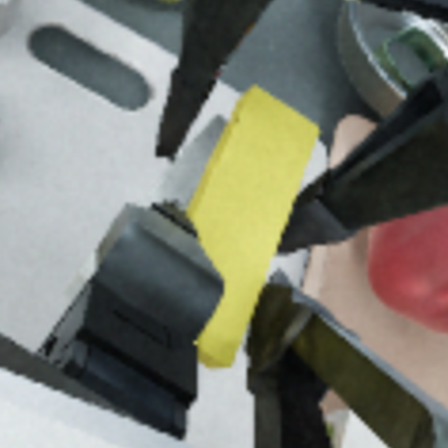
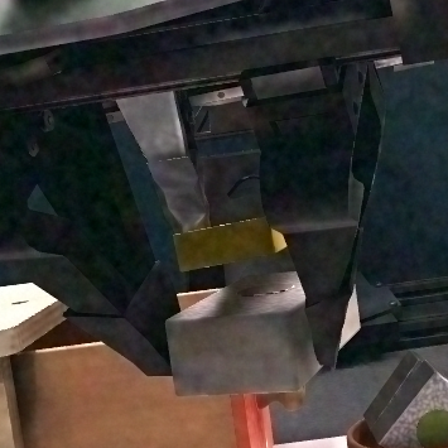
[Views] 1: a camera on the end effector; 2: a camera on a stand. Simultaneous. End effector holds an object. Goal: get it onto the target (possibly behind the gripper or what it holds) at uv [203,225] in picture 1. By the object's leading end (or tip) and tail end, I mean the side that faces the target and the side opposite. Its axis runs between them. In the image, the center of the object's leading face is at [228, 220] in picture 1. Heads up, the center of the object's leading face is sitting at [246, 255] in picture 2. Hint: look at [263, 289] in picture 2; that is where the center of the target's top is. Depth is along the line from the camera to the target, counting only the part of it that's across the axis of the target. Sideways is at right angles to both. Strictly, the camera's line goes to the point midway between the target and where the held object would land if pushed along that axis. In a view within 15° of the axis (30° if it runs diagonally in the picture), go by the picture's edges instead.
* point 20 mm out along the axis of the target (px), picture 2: [253, 221]
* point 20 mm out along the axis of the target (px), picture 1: [232, 200]
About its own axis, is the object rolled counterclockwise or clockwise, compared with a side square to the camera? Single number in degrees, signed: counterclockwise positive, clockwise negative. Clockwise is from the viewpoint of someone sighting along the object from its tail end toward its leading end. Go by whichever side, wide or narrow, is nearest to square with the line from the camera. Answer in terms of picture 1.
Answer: 33.3
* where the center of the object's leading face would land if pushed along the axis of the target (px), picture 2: [251, 290]
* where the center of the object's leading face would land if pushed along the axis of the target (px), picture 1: [213, 232]
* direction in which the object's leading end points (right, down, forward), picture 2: [0.19, 0.98, 0.00]
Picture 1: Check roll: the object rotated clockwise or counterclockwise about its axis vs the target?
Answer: counterclockwise
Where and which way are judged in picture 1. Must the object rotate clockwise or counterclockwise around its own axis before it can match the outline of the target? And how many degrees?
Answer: clockwise, 13.1°
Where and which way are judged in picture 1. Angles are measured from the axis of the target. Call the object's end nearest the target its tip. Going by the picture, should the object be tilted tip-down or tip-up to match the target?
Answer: tip-down
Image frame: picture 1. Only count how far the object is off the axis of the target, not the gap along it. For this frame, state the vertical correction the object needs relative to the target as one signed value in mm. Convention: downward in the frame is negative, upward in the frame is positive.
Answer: +3.4 mm
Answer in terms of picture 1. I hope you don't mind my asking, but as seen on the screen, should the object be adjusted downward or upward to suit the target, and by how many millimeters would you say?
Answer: Upward, 3.4 mm
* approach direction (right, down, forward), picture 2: [0.14, 0.99, 0.08]
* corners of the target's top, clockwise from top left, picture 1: [219, 109], [305, 188], [183, 372], [78, 270]
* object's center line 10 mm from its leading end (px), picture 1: [244, 211]
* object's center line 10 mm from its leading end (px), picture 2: [239, 222]
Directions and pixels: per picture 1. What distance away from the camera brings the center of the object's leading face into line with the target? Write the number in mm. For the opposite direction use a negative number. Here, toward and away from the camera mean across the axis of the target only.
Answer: -1.3
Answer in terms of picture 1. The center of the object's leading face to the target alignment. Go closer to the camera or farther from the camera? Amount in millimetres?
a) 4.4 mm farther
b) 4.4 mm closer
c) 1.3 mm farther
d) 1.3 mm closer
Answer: d
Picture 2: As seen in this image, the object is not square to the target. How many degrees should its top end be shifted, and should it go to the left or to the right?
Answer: 3.0 degrees, to the right
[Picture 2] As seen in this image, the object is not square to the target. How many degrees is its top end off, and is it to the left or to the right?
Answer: 3.0 degrees, to the left
